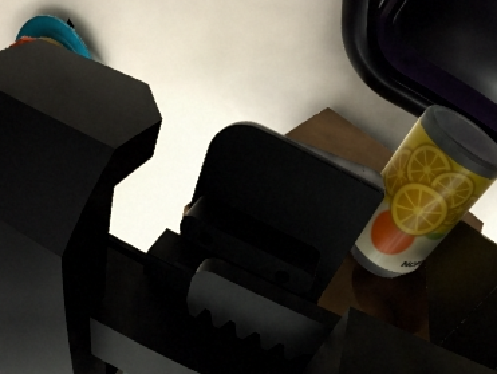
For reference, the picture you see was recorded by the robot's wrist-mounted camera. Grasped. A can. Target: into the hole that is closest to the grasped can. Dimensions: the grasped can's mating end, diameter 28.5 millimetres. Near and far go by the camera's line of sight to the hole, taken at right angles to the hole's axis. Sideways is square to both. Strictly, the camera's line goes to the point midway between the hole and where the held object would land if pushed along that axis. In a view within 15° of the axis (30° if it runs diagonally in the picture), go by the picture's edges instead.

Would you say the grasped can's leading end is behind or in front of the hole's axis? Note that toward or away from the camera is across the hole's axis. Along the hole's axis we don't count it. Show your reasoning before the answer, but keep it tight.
Leading end at [377, 251], hole at [394, 291]
Gap along the axis ≈ 7.2 mm
Pushed straight in, it lands at [368, 262]
Its miss has a component of 3.5 px away from the viewer
Scale that way ≈ 1.96 px/mm
Offset = 3.5 / 1.96 = 1.8 mm
Answer: Behind
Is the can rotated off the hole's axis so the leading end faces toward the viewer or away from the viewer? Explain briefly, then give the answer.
If it were straight, the can would be seen about 48° from end-on
It's seen about 53° from end-on
Its rear end leans 53 - 48 = 5° away from the viewer, so its leading end points toward the viewer
Answer: Toward
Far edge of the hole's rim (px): [414, 267]
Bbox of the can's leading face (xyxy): [346, 225, 406, 279]
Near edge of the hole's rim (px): [371, 319]
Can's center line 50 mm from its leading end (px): [463, 141]
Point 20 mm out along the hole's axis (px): [425, 260]
